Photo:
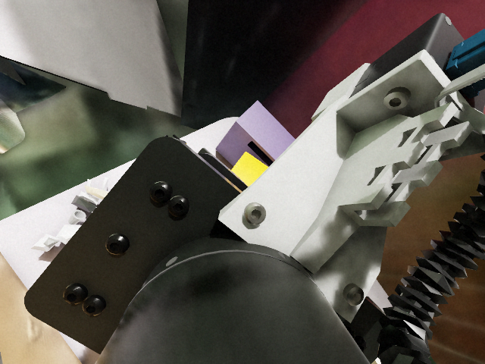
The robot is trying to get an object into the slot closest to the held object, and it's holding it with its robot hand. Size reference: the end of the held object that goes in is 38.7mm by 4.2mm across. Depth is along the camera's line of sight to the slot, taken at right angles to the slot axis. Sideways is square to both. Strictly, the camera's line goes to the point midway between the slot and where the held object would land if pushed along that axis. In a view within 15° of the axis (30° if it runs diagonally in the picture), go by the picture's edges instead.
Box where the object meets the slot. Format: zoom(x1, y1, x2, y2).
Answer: zoom(200, 100, 300, 200)
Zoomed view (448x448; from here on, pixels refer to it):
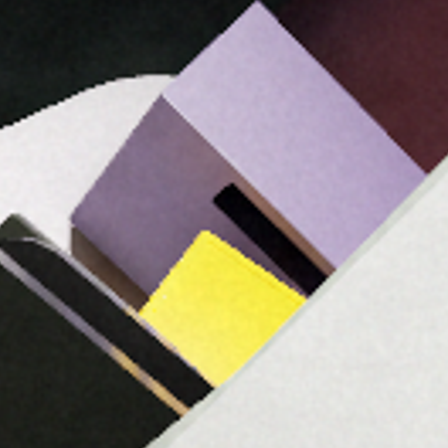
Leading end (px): (275, 282)
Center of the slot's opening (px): (292, 261)
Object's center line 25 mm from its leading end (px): (219, 364)
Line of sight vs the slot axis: 50 deg
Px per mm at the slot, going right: 4.6
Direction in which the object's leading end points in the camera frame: [0.50, -0.71, 0.50]
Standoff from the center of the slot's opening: 7.2 mm
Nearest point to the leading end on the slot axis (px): (276, 282)
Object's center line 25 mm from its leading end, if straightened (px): (215, 360)
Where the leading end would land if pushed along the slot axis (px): (291, 261)
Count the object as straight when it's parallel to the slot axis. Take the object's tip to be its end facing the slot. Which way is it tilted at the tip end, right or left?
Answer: left
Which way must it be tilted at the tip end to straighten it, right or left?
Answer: right
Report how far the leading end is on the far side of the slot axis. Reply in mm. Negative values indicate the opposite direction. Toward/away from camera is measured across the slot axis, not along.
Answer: +0.3
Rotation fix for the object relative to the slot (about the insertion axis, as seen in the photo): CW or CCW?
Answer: CW
